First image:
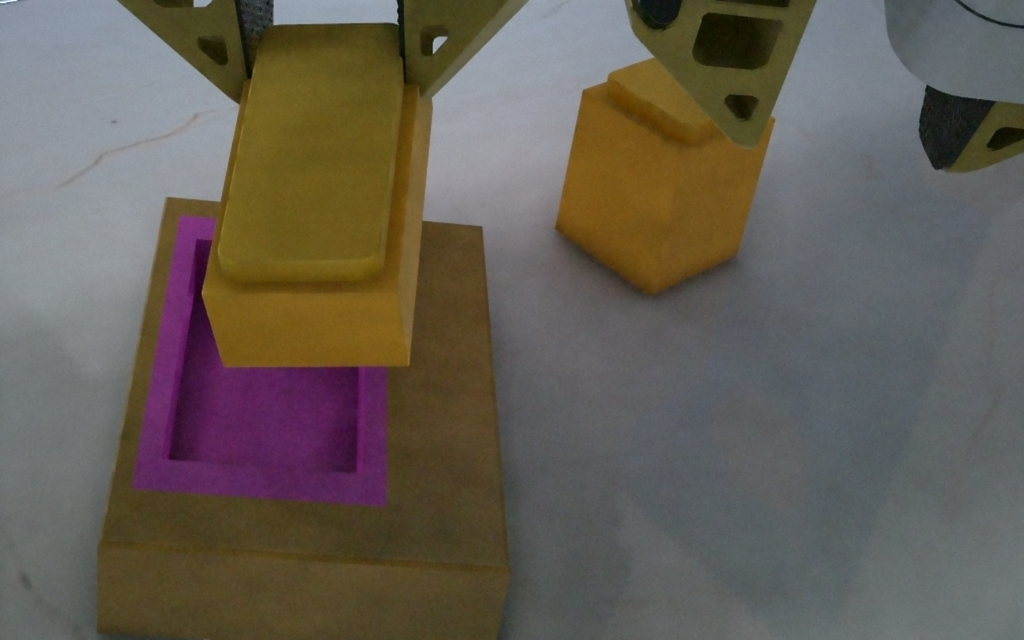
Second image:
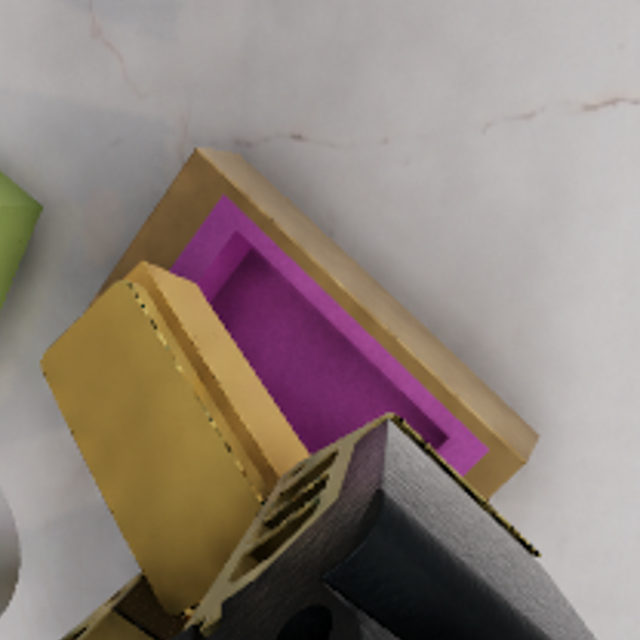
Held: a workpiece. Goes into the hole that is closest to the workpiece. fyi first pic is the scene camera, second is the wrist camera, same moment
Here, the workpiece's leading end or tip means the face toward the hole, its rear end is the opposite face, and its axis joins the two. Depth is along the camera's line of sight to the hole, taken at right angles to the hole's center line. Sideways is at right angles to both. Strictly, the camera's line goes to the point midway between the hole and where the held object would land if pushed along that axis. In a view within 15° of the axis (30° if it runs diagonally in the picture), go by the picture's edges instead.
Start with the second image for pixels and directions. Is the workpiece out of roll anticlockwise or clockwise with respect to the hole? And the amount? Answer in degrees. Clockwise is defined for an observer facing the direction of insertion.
Clockwise, 5 degrees

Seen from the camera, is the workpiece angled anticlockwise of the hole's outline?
No

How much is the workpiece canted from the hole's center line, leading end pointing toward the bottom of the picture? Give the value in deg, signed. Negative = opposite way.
16

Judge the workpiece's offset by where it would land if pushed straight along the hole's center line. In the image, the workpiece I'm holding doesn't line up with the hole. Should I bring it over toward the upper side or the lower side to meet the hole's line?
upper

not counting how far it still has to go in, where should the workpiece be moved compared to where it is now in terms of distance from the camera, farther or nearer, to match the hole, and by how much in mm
nearer, 7.7 mm

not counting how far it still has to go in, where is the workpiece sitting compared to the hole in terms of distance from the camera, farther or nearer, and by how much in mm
farther, 7.7 mm
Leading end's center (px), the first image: (334, 229)
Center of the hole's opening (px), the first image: (273, 347)
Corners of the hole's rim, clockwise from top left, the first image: (196, 238), (366, 254), (363, 473), (160, 459)
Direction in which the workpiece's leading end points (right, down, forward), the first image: [0.05, 0.64, 0.77]
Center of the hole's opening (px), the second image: (291, 384)
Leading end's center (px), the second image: (215, 449)
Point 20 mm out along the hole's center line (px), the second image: (248, 403)
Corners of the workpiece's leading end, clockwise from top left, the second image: (97, 375), (196, 283), (366, 536), (237, 625)
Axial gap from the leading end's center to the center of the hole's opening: 26.3 mm
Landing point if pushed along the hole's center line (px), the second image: (275, 420)
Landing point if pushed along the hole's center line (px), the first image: (322, 342)
